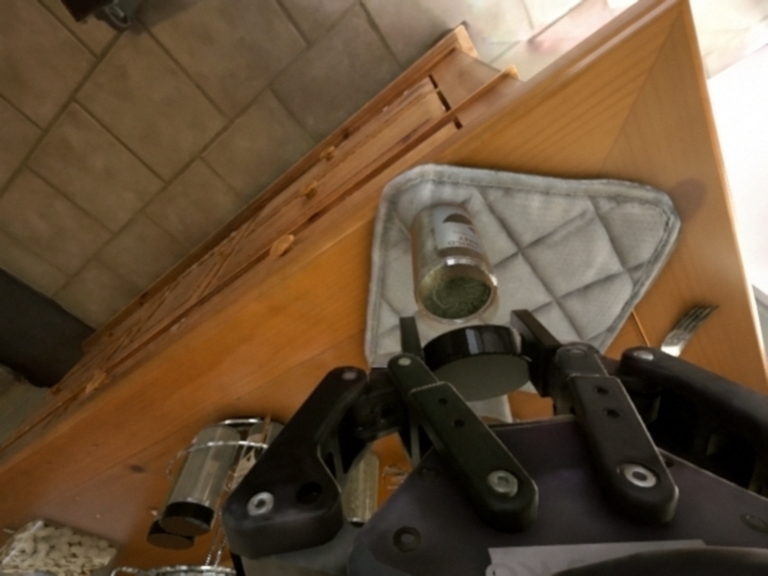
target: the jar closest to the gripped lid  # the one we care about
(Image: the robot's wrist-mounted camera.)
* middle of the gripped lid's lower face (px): (471, 353)
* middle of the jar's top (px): (458, 308)
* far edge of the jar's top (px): (464, 336)

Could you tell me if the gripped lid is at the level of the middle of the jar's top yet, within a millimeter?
no

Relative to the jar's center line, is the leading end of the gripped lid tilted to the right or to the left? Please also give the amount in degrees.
0°

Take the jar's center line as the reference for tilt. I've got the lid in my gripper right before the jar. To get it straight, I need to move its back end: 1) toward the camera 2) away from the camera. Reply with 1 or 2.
1

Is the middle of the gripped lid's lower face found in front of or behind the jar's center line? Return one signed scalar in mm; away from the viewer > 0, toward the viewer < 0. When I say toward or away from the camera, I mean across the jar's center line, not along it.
-4

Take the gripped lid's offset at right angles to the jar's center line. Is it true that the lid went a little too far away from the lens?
No
